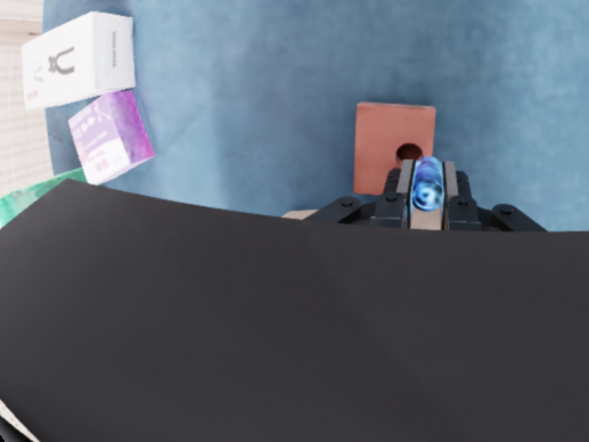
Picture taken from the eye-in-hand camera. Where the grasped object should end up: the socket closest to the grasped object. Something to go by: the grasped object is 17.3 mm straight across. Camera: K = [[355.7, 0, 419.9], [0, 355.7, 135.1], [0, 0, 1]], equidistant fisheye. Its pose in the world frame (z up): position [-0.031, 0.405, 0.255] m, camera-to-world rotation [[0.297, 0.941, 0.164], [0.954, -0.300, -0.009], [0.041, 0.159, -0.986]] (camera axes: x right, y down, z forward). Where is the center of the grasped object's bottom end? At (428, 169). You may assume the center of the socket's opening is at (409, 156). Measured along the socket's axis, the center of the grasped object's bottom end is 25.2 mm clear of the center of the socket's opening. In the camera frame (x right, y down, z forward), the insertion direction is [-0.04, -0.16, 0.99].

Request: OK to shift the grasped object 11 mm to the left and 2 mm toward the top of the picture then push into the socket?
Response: No. Tilt the grasped object's rear end 4° to the right and 5° toward the top of the picture, pivoting on its leading end. Then make that move, and push it straight in.

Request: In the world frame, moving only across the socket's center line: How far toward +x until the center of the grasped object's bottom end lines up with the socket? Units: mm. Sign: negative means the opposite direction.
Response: -6

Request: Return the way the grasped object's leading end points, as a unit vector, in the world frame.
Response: [-0.07, 0.10, -0.99]

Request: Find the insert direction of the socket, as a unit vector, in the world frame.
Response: [0.00, 0.00, -1.00]

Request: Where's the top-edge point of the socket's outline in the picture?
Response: (409, 142)

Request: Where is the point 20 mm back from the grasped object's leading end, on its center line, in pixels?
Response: (427, 182)

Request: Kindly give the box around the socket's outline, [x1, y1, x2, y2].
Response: [395, 143, 423, 170]

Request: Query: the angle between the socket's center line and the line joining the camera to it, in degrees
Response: 13

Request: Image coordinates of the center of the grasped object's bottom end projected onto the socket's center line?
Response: (409, 166)

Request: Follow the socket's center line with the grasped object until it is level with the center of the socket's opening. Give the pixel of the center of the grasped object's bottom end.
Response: (425, 160)

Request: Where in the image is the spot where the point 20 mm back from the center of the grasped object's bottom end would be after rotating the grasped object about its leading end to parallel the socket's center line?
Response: (430, 179)
